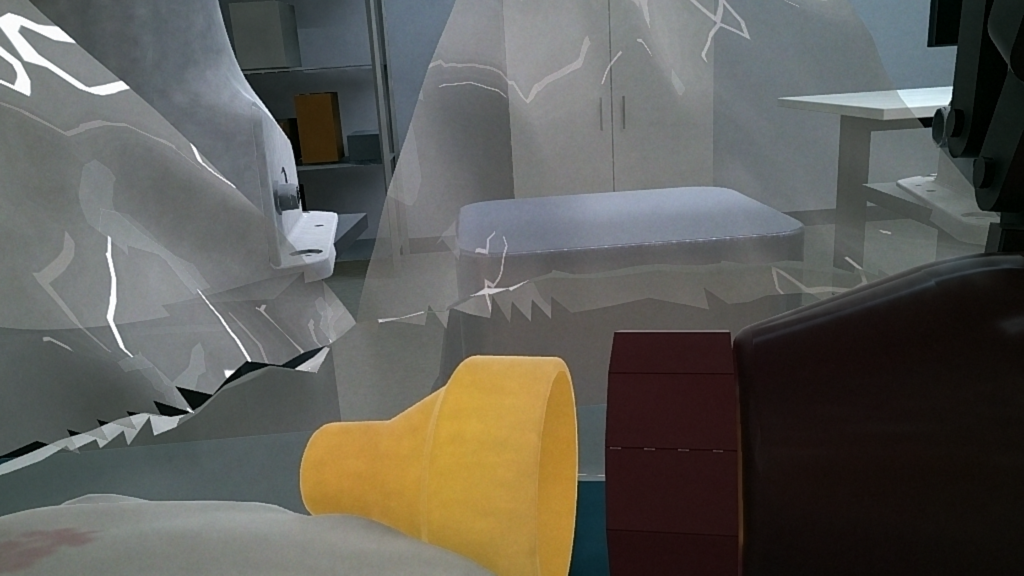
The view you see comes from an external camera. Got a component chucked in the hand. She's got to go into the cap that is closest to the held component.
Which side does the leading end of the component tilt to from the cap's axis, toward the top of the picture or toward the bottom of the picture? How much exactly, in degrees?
Down, 0.8°

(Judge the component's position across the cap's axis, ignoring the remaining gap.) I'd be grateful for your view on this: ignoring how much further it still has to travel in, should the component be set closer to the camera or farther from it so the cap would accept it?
farther

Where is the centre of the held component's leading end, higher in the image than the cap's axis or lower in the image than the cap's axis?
Higher
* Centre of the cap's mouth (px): [559, 484]
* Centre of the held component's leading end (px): [618, 459]
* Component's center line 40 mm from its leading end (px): [930, 470]

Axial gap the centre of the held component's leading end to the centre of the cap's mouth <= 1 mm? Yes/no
No
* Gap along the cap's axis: 12.1 mm
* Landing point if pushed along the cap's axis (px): [534, 455]
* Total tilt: 0.8°
